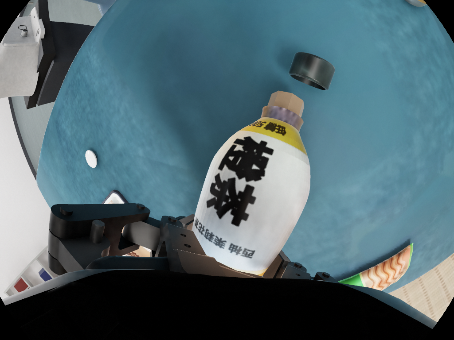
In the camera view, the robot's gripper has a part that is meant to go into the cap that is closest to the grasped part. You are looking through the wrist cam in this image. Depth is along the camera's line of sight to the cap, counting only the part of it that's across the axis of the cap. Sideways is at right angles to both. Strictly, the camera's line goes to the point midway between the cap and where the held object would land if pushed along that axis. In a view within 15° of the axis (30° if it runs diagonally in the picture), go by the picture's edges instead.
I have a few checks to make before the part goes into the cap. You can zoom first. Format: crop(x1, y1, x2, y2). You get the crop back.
crop(210, 30, 390, 210)
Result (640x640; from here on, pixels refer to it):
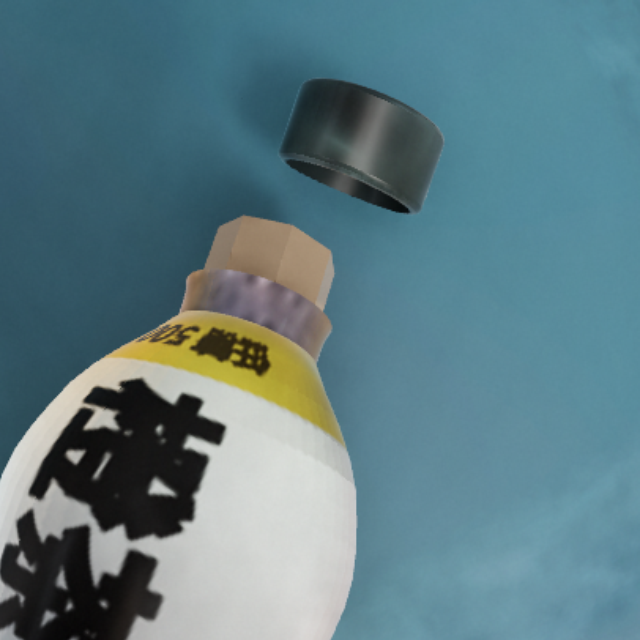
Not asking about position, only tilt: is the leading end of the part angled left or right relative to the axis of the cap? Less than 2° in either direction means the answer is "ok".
Left
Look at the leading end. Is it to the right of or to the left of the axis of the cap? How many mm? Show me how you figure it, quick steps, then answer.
Leading end at [277, 249], cap at [348, 185]
Gap along the axis ≈ 17.4 mm
Pushed straight in, it lands at [306, 169]
Its miss has a component of 44.9 px left
Scale that way ≈ 5.19 px/mm
Offset = 44.9 / 5.19 = 8.7 mm
Answer: 8.7 mm left
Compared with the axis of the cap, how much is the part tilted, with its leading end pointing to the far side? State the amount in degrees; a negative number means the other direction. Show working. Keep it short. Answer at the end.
If it were straight, the part would be seen about 90° from end-on
It's seen about 65° from end-on
Its rear end leans 90 - 65 = 25° to the near side, so its leading end points to the far side
Answer: 25
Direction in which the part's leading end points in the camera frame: [0.36, -0.93, -0.05]
